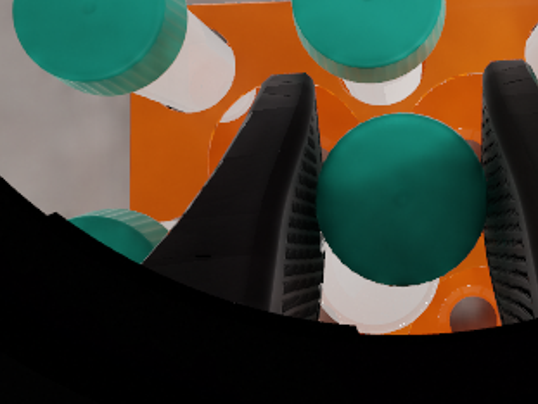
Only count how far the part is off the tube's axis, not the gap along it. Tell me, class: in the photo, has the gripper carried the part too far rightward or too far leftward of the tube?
It has carried it too far rightward.
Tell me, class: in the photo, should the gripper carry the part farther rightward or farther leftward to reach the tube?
It should carry it farther leftward.
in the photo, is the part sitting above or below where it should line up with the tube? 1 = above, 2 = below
1
